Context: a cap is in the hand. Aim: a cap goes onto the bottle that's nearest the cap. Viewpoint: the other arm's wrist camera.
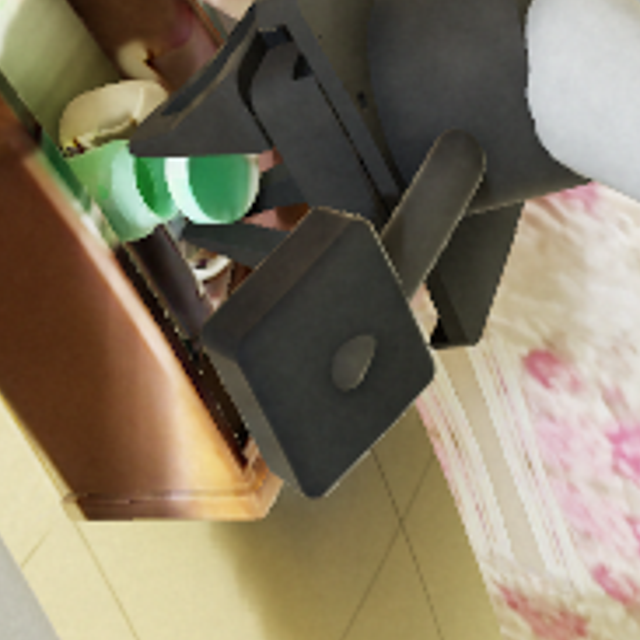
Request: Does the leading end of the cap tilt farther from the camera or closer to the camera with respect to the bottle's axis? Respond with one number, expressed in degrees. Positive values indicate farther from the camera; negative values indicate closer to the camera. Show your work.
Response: Leading end at (202, 170)
10 mm back along its center line: (222, 169)
If it were straight, that would be at (226, 162)
The difference has a component of 5.1 px closer to the camera
At about 1.93 px/mm, that's 5.1 / 1.93 = 2.6 mm
Its back end leans asin(2.6 / 10) = 15° that way, so its leading end points farther from the camera
Answer: 15
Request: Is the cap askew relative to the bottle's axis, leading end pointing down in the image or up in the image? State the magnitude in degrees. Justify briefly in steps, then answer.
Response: Leading end at (202, 170)
10 mm back along its center line: (222, 169)
If it were straight, that would be at (226, 162)
The difference has a component of 5.0 px down in the image
At about 3.67 px/mm, that's 5.0 / 3.67 = 1.4 mm
Its back end leans asin(1.4 / 10) = 8° that way, so its leading end points up in the image
Answer: up, 8°
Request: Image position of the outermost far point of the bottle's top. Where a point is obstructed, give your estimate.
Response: (182, 171)
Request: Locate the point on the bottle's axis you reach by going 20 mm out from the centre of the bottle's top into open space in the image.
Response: (205, 163)
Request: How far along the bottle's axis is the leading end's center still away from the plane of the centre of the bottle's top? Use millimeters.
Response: 17.6 mm
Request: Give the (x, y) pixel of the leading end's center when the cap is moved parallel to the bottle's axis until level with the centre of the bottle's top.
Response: (162, 183)
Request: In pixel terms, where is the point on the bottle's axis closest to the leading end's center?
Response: (199, 165)
